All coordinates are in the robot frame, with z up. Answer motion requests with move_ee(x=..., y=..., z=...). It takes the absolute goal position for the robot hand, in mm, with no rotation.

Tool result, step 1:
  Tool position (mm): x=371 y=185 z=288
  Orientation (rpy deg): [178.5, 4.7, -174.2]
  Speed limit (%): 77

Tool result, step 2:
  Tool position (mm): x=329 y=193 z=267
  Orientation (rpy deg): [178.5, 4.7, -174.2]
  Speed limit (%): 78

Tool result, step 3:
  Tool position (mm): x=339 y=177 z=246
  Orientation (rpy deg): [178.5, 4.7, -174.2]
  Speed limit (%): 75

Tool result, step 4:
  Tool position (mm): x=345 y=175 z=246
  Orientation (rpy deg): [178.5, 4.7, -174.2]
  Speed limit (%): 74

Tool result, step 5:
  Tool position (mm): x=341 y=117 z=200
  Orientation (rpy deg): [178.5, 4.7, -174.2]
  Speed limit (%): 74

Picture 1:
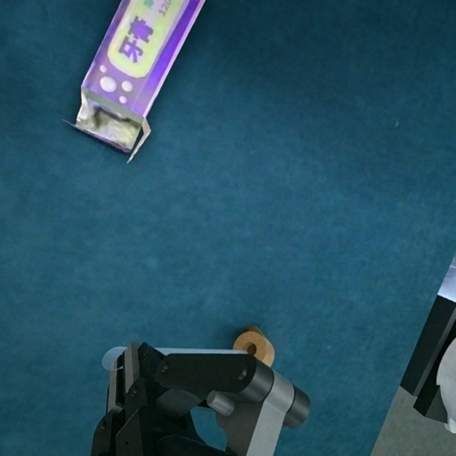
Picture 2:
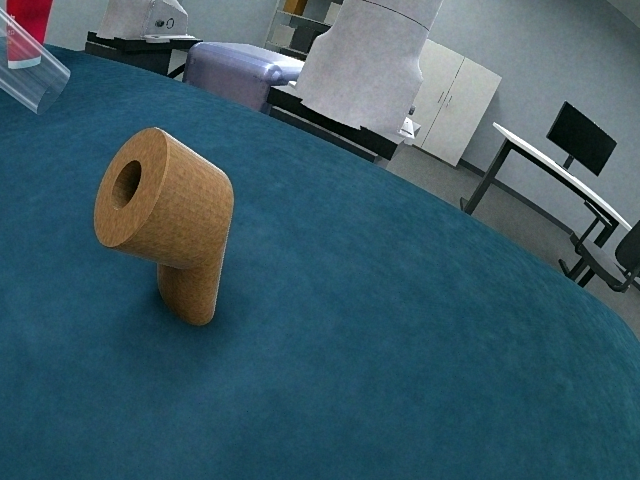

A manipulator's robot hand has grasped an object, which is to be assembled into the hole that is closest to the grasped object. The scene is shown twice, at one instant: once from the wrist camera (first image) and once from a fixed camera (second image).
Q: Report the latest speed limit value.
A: 74%

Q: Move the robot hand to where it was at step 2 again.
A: move_ee(x=329, y=193, z=267)
